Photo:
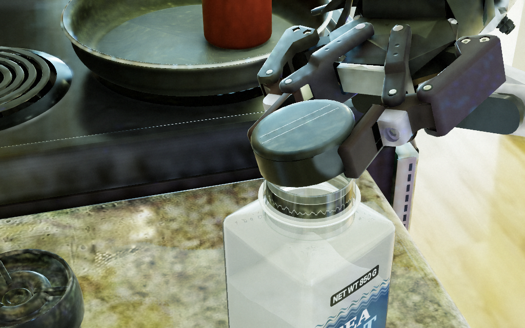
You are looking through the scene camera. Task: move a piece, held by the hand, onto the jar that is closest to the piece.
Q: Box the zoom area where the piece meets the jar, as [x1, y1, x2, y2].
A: [200, 60, 390, 250]
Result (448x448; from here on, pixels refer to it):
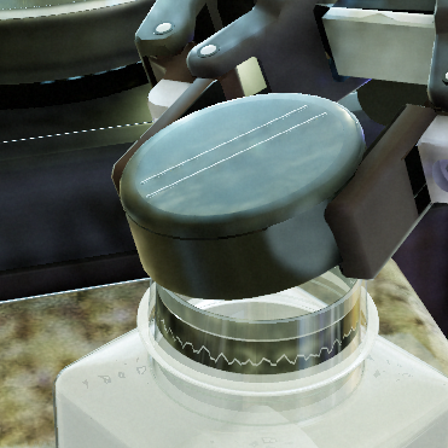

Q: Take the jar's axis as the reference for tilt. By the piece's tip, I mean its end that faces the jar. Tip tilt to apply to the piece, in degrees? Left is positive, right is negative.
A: +14°

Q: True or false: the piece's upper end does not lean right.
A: true
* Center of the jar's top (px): (258, 260)
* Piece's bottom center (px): (258, 228)
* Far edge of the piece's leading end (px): (260, 165)
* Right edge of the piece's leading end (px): (379, 205)
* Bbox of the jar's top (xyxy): [150, 202, 366, 324]
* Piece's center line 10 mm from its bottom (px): (248, 191)
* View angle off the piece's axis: 58°
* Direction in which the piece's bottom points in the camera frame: [0.26, 0.81, 0.52]
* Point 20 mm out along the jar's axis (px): (260, 184)
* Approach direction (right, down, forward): [0.02, 0.83, 0.56]
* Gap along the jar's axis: 9 mm
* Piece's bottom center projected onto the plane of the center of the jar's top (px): (258, 259)
